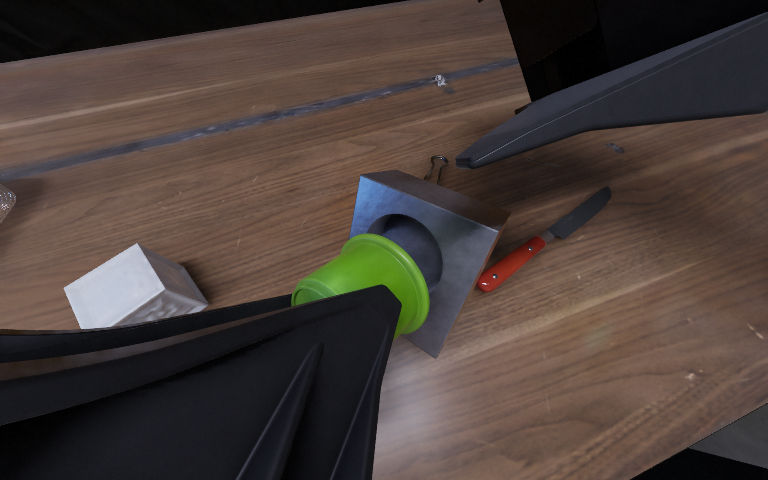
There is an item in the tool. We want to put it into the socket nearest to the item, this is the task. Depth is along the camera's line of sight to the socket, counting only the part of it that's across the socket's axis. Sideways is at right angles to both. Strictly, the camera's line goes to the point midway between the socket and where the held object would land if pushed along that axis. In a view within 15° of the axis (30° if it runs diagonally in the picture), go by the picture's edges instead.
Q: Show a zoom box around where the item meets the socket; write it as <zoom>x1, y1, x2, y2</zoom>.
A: <zoom>260, 160, 500, 400</zoom>
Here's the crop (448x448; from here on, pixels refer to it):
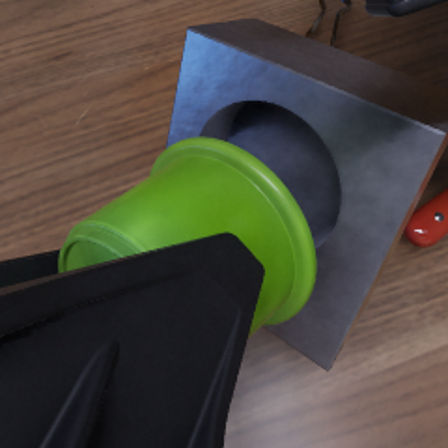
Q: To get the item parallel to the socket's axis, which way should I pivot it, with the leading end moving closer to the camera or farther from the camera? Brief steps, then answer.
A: If it were straight, the item would be seen about 44° from end-on
It's seen about 50° from end-on
Its tail end leans 50 - 44 = 6° farther from the camera, so its leading end points closer to the camera
=> Farther
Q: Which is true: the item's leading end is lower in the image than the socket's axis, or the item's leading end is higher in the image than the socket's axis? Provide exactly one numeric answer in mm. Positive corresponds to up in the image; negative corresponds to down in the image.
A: -5.3
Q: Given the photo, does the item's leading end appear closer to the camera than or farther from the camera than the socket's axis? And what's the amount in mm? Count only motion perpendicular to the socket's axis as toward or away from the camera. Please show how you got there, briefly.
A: Leading end at (226, 231), socket at (260, 182)
Gap along the axis ≈ 32.7 mm
Pushed straight in, it lands at (285, 185)
Its miss has a component of 18.0 px closer to the camera
Scale that way ≈ 2.63 px/mm
Offset = 18.0 / 2.63 = 6.8 mm
=> Closer, 6.8 mm
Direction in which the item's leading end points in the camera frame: [0.60, -0.36, 0.72]
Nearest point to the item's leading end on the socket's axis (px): (198, 226)
